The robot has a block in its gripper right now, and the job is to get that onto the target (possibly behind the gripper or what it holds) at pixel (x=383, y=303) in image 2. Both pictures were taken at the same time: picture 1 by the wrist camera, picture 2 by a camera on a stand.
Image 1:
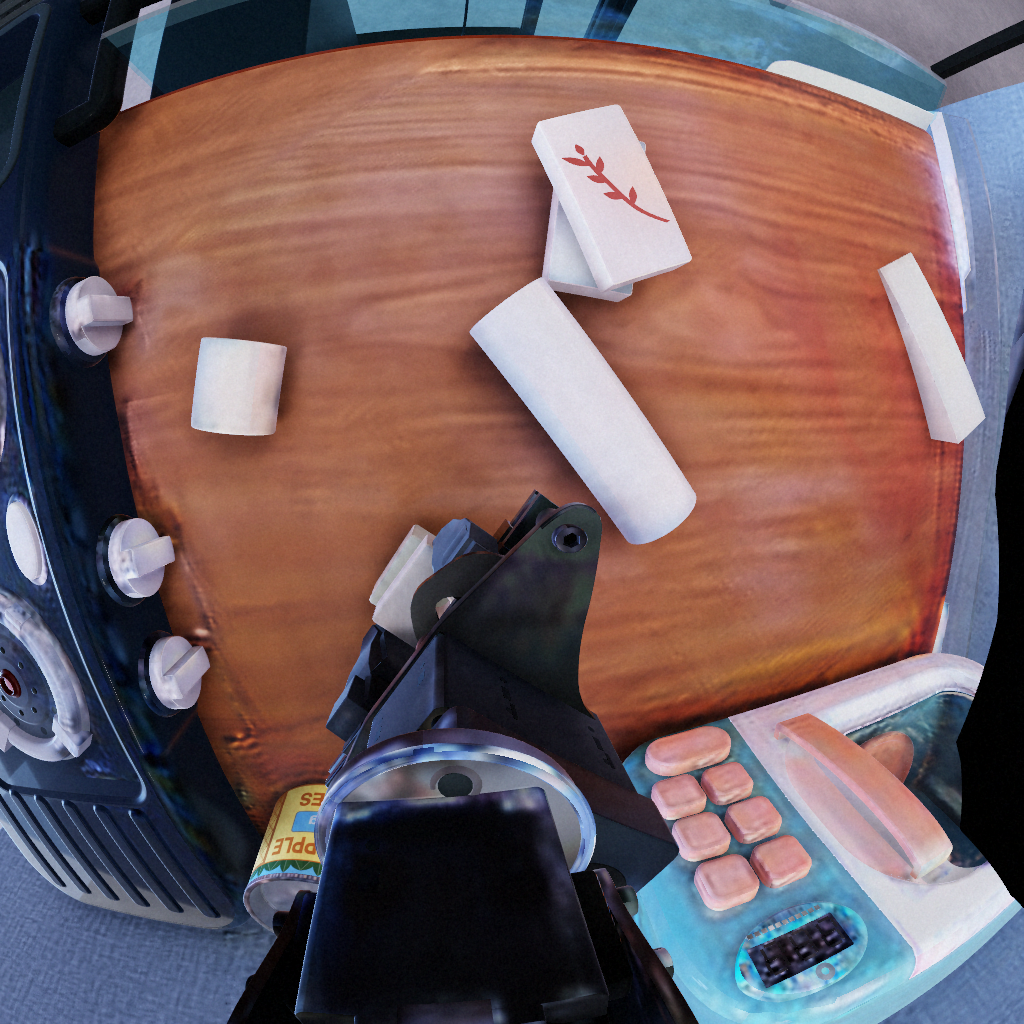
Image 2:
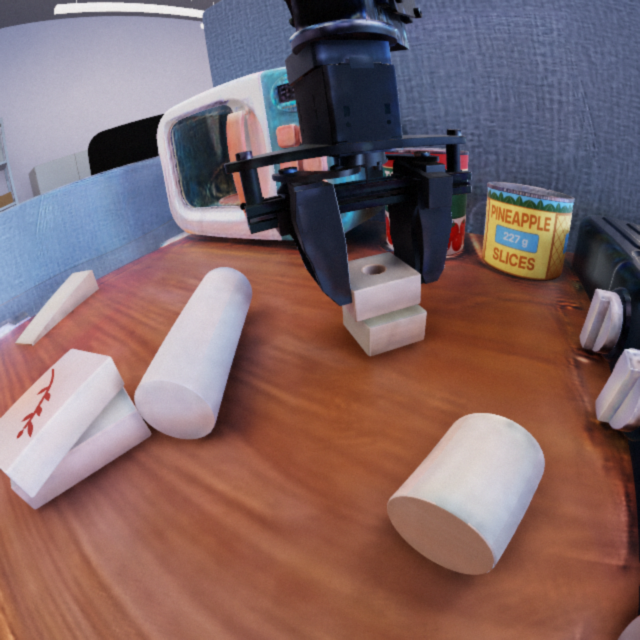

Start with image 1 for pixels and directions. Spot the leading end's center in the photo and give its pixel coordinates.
(437, 593)
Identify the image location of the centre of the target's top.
(426, 591)
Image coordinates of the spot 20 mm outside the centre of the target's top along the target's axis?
(422, 615)
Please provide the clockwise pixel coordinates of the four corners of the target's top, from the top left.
(411, 533), (486, 580), (439, 645), (367, 601)
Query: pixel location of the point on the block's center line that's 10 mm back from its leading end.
(436, 603)
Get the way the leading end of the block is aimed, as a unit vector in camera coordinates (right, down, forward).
[-0.13, -0.18, 0.98]
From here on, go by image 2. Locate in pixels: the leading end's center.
(375, 297)
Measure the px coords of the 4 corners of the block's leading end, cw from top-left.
(333, 292), (390, 277), (421, 303), (355, 322)
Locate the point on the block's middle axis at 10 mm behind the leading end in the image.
(374, 278)
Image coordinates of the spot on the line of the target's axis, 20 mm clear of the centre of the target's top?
(383, 263)
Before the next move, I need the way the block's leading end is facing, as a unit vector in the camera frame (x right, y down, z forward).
[0.14, 0.83, 0.54]
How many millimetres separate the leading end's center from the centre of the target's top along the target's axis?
2.2 mm
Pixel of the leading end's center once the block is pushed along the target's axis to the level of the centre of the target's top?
(375, 301)
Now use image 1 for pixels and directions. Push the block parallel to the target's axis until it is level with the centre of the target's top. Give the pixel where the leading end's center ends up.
(437, 591)
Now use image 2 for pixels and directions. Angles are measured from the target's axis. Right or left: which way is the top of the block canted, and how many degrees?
Left, 3 degrees
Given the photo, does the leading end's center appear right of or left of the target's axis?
left
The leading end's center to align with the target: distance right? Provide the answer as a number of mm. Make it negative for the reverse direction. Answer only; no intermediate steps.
3.5
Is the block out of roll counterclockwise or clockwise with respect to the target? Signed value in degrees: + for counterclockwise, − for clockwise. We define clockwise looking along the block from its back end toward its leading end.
-3
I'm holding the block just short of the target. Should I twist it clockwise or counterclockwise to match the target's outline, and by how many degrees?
Counterclockwise, 3 degrees.
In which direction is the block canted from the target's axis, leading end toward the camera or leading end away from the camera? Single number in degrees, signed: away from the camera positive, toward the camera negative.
2
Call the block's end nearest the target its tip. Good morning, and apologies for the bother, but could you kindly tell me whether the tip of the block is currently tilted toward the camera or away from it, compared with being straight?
Away
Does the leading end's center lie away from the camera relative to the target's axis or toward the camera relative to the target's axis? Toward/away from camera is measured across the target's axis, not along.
away
